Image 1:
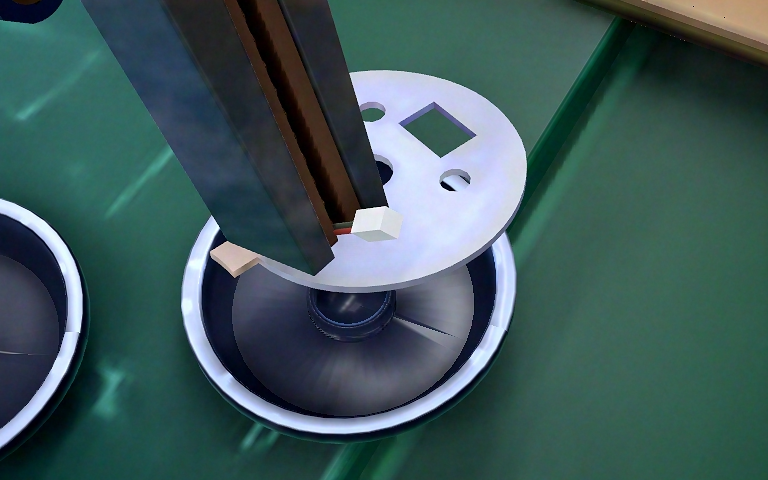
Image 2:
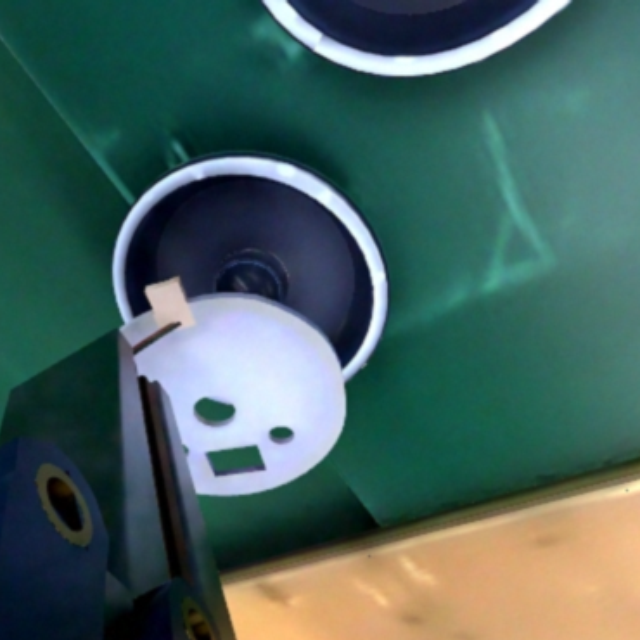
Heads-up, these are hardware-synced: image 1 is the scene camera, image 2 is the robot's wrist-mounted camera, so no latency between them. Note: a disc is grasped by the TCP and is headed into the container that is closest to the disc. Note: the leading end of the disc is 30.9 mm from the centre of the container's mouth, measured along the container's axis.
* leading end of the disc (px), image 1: (361,184)
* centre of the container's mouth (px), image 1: (347,279)
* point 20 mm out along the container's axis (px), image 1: (335,225)
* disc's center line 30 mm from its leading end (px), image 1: (345,54)
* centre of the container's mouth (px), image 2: (244,300)
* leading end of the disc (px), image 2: (210,400)
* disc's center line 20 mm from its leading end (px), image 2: (200,474)
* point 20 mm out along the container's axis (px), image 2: (226,347)
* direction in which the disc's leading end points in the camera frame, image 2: [0.08, -0.70, 0.71]
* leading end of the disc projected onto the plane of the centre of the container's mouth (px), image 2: (240,321)
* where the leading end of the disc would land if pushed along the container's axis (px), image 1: (376,271)
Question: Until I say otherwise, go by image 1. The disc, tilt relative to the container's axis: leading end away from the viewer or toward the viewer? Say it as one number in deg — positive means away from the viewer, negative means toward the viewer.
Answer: -9
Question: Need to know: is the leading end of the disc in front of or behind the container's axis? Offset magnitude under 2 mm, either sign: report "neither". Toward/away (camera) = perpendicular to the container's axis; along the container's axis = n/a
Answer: neither
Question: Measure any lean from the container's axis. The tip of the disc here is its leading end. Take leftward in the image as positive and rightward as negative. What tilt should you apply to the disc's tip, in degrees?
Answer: -2°
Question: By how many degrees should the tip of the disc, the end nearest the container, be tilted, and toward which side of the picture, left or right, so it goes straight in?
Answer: 2° to the right
